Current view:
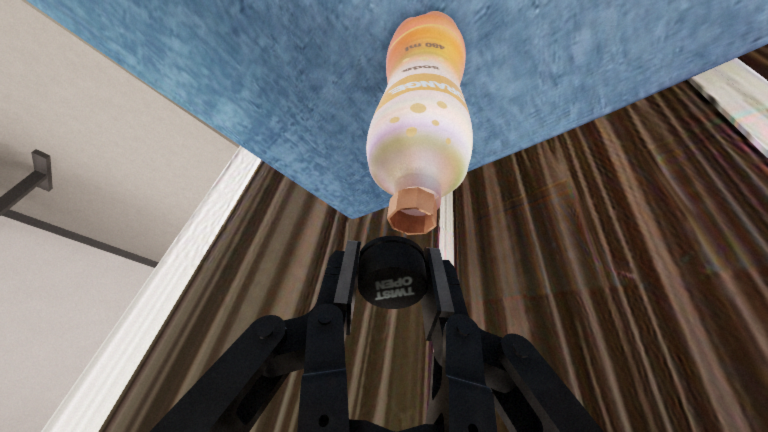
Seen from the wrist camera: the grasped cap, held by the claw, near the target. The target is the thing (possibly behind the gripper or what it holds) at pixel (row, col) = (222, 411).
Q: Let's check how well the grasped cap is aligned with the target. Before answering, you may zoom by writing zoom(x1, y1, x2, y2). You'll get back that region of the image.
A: zoom(310, 180, 470, 340)
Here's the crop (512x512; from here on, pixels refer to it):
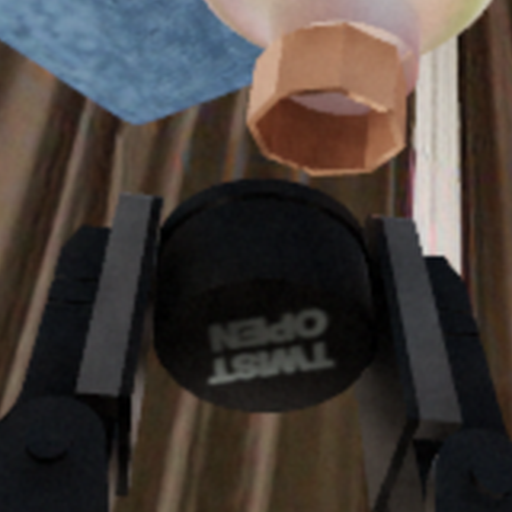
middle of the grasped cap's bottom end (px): (261, 258)
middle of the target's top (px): (324, 135)
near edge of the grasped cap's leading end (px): (264, 177)
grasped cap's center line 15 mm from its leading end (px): (261, 338)
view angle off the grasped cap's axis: 46.5°
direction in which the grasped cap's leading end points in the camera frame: [0.02, -0.60, 0.80]
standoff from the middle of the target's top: 25.2 mm
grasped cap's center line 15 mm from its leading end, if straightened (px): (247, 354)
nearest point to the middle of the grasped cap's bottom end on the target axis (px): (311, 269)
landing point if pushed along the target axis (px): (279, 124)
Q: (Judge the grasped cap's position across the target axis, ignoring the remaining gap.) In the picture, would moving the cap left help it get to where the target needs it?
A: No
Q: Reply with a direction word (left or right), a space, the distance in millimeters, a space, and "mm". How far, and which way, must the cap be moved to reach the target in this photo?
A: right 7.8 mm
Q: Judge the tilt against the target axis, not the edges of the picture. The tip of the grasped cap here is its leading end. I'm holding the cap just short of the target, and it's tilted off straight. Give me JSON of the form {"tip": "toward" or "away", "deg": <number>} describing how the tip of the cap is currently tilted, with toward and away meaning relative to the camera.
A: {"tip": "away", "deg": 18.6}
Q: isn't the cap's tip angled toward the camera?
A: no
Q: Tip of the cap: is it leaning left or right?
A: Left.
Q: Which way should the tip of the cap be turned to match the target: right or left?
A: Right
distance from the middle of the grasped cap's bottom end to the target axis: 8.0 mm
